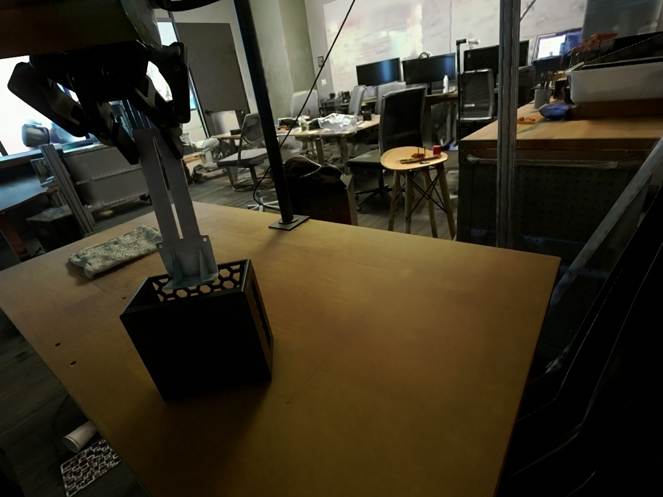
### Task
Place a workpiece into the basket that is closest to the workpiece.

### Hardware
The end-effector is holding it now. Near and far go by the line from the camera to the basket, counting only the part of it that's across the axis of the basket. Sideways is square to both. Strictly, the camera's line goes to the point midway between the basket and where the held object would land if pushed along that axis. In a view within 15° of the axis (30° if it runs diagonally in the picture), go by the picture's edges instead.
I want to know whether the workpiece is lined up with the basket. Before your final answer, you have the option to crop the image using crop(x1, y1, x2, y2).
crop(90, 50, 350, 310)
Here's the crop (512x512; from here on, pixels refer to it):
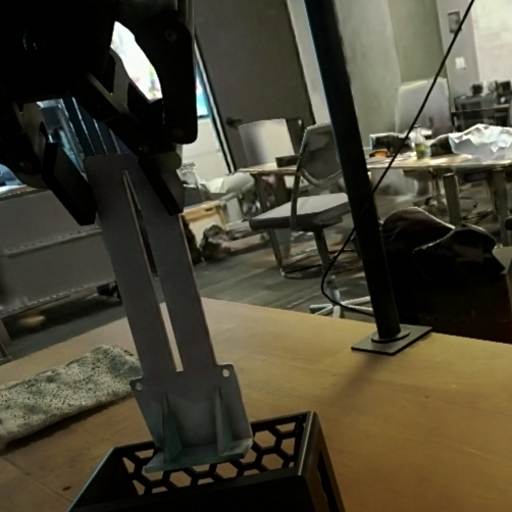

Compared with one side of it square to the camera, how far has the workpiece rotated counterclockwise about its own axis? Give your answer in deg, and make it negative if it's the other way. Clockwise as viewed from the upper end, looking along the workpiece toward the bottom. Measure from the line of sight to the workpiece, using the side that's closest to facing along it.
-19

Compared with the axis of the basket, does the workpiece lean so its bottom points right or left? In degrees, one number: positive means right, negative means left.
-6

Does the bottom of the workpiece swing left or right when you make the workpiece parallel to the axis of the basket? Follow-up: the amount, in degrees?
Right, 6°

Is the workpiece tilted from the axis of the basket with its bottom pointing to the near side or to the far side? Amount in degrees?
Near side, 8°

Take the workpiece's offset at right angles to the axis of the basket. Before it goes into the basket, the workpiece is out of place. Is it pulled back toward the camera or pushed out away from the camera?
Pulled back

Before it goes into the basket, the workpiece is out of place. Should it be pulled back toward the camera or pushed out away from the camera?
Pushed out

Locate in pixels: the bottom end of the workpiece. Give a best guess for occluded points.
(202, 457)

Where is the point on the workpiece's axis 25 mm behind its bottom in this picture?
(191, 417)

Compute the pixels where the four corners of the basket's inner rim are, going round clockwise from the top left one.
(114, 449), (307, 413), (296, 465), (72, 508)

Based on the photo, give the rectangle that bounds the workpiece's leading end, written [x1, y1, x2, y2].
[145, 441, 254, 474]

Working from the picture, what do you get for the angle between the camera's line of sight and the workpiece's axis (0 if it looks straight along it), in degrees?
72°

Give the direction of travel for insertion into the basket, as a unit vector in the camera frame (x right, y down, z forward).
[0.14, 0.88, 0.44]

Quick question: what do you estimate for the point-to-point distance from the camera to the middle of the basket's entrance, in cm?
43.3 cm

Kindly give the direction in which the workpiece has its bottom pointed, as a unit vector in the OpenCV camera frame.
[0.12, 0.95, 0.29]

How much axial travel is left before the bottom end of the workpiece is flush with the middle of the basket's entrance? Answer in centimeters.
0.4 cm

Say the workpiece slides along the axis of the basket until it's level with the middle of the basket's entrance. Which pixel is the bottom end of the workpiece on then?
(204, 463)

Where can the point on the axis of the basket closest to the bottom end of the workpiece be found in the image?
(197, 450)

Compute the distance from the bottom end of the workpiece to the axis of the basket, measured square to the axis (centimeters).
1.1 cm
